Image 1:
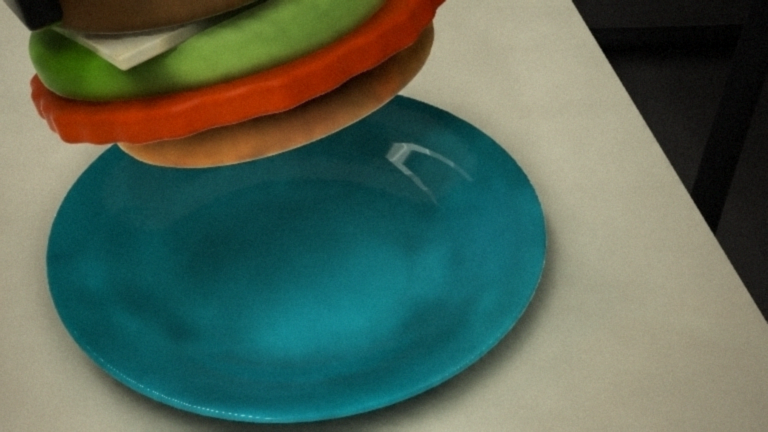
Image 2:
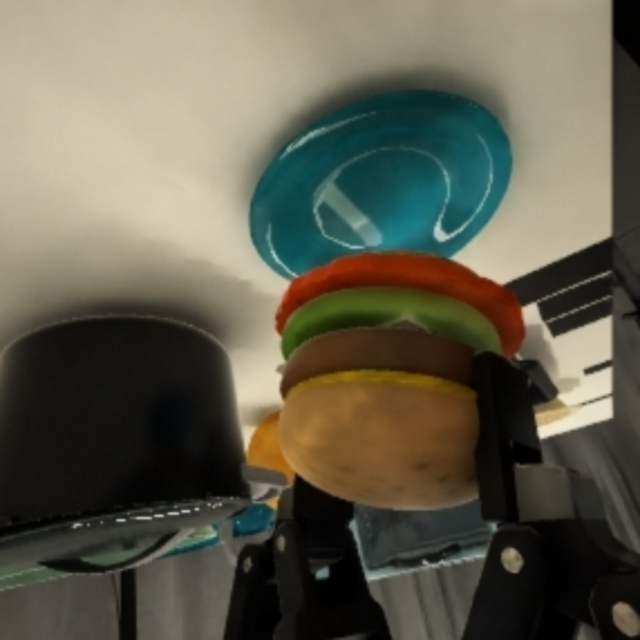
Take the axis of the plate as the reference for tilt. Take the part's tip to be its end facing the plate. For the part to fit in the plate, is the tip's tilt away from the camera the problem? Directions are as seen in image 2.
Yes
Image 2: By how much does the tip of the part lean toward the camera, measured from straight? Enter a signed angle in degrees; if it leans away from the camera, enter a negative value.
-9°
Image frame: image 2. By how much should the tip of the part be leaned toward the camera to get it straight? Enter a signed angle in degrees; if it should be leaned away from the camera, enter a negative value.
9°
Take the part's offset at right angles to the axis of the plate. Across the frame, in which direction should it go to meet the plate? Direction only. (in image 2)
right
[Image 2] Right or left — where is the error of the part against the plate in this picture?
Left
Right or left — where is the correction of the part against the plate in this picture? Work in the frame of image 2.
Right
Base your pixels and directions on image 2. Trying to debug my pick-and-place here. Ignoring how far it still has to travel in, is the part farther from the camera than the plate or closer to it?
Farther
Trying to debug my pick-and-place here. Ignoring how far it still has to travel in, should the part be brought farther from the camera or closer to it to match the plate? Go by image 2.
Closer
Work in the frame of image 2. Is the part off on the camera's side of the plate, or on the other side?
the other side
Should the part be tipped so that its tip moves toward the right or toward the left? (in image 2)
Its tip should move toward the left.
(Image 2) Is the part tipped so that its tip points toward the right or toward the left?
Its tip points toward the right.
